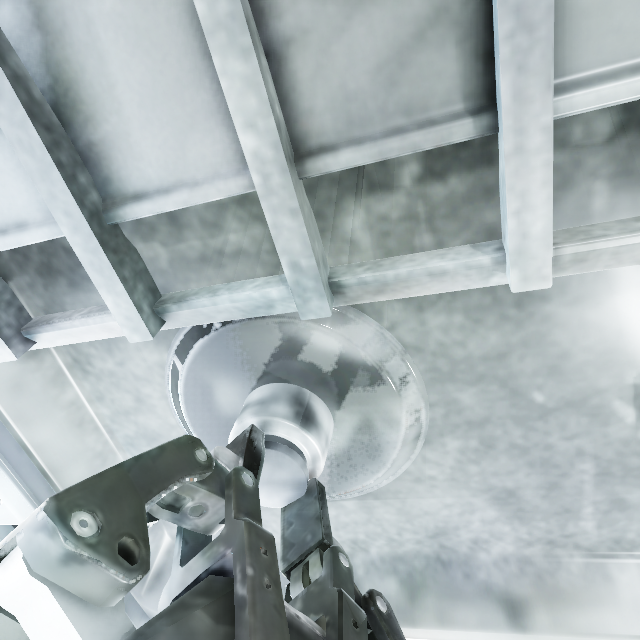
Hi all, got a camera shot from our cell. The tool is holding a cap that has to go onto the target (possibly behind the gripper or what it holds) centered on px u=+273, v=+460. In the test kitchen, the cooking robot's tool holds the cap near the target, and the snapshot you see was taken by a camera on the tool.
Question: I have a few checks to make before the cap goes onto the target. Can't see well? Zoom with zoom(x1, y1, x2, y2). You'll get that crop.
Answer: zoom(210, 390, 340, 520)
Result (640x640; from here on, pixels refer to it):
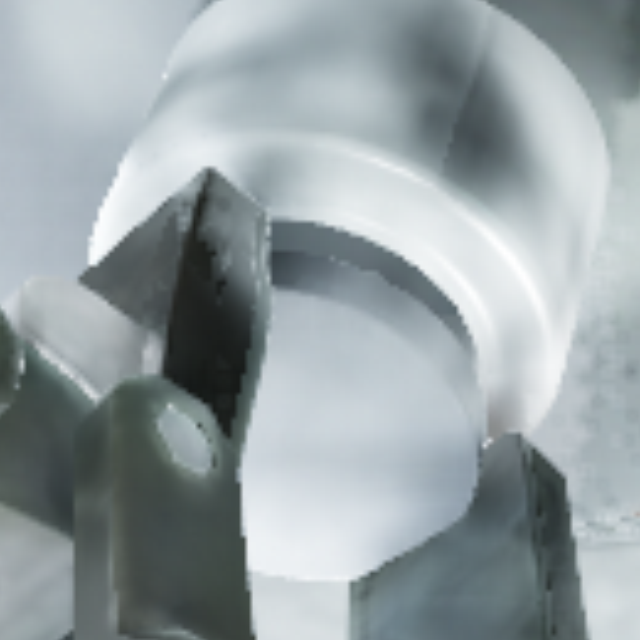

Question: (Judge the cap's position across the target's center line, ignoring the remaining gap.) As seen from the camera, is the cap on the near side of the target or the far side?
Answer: far

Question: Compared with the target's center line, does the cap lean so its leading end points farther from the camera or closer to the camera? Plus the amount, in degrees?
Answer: farther, 4°

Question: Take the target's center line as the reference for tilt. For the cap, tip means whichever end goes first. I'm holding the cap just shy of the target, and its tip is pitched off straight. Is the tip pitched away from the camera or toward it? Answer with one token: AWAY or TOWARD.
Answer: AWAY
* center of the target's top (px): (310, 344)
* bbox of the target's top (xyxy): [137, 210, 488, 470]
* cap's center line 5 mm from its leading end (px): (285, 436)
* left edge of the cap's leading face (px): (117, 330)
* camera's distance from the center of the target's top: 19.8 cm
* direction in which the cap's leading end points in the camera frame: [0.14, -0.43, 0.89]
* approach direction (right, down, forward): [0.19, -0.48, 0.86]
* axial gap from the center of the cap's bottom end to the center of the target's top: 2.2 mm
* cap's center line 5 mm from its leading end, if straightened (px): (282, 438)
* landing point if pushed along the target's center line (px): (306, 374)
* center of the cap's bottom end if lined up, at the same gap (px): (303, 363)
